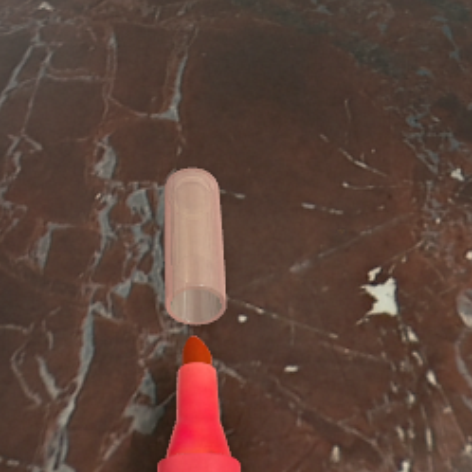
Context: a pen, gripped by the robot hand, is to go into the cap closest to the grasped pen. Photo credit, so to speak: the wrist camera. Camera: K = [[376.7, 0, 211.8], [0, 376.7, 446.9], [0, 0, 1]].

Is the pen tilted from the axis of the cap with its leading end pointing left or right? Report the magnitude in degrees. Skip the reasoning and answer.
0.8 deg right
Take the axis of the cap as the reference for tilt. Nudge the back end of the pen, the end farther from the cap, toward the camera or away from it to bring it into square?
Away from it
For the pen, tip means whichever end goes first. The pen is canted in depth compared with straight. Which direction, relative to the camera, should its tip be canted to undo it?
Toward the camera
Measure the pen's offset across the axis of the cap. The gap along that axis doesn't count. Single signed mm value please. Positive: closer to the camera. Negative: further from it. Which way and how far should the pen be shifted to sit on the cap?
-8.1
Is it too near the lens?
Yes
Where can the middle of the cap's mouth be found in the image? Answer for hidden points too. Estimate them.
[196, 306]
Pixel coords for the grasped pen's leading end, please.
[196, 342]
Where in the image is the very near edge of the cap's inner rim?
[195, 289]
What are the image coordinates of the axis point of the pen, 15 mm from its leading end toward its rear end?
[197, 409]
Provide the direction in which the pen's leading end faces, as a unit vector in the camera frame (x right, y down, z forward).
[-0.03, -0.94, 0.35]
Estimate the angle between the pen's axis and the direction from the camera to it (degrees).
54.2
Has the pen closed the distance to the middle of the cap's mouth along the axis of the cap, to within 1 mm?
no
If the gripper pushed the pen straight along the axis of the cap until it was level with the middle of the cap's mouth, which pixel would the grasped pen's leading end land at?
[194, 282]
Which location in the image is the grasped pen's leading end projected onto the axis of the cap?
[198, 363]
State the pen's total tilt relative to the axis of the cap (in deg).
2.8
